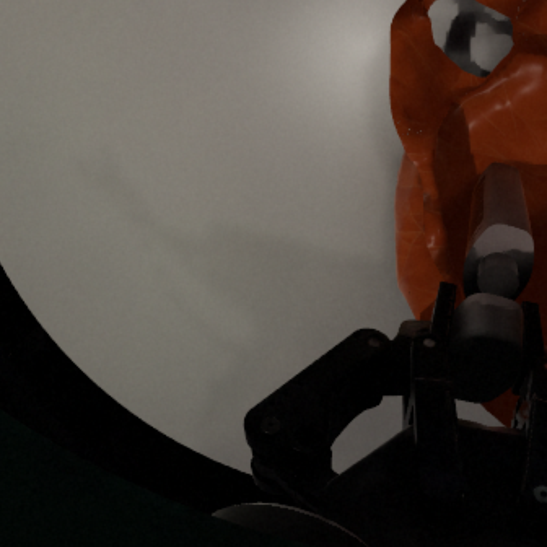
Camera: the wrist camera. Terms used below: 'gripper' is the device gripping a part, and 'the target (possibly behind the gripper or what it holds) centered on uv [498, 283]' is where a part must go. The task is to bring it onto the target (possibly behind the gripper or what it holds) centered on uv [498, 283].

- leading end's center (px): (482, 332)
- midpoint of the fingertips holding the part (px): (483, 310)
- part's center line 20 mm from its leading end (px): (479, 371)
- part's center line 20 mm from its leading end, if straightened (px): (481, 364)
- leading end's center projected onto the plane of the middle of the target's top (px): (483, 303)
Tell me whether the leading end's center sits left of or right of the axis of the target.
left
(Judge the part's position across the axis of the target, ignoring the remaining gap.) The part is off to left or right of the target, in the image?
Left
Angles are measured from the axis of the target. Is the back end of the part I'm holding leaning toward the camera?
No.
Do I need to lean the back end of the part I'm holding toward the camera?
Yes.
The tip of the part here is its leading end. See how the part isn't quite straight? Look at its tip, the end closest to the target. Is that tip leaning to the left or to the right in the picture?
Right
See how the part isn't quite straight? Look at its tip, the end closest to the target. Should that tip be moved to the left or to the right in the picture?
Left
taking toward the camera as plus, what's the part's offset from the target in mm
-11 mm
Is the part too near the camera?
No
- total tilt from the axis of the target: 13°
